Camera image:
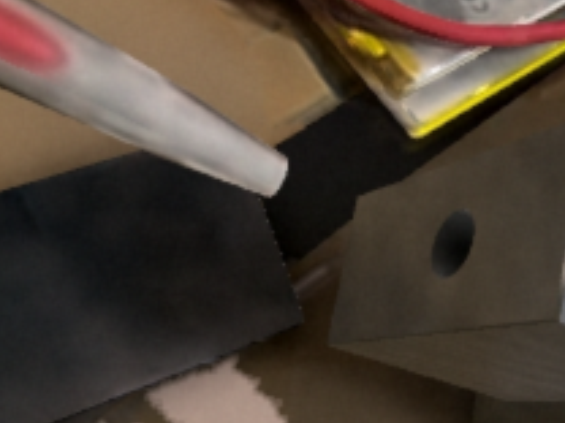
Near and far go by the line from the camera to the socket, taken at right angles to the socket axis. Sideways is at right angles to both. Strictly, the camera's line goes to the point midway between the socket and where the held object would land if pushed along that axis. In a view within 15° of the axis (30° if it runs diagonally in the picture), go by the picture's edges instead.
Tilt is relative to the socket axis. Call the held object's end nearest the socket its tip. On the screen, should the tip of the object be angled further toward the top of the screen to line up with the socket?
Yes
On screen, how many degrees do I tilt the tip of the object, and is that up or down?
4°, up
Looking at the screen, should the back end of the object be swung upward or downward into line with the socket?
downward
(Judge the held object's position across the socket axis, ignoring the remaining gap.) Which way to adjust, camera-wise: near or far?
Near.
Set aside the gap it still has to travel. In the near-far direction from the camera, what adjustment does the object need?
Move it nearer the camera.
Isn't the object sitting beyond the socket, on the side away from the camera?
Yes
